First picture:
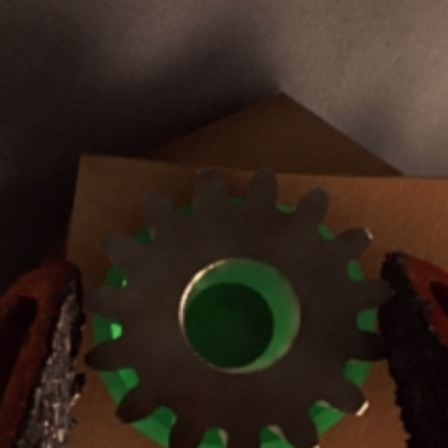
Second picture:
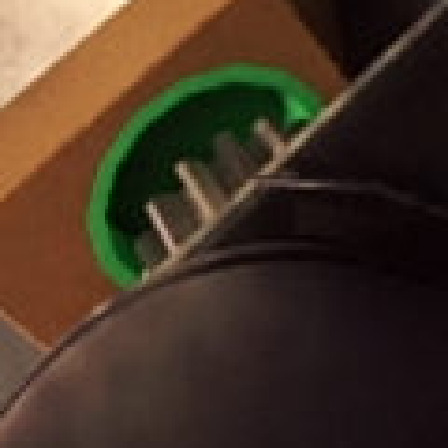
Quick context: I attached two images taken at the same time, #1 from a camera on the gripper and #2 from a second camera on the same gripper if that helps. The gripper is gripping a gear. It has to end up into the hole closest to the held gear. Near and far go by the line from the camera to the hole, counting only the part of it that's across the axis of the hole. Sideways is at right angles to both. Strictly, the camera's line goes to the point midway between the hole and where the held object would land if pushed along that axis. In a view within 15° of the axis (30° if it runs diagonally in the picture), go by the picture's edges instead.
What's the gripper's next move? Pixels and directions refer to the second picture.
Swing the gear's back end 8° nearer to the camera, pivoting on its leading end. Move the gear 1 mm to the left and 2 mm nearer to the camera. Then push it straight in.
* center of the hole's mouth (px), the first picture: (234, 333)
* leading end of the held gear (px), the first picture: (228, 325)
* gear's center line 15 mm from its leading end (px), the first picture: (235, 320)
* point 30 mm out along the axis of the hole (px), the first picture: (238, 352)
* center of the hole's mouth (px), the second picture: (218, 188)
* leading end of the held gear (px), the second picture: (243, 211)
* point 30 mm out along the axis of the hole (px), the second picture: (290, 294)
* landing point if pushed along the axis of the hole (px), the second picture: (228, 189)
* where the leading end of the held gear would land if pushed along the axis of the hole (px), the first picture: (228, 322)
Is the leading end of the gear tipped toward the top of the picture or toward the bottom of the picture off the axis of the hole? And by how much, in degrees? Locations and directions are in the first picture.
8° down
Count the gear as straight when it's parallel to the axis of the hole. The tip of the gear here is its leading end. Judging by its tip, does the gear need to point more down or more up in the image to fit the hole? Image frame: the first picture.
up
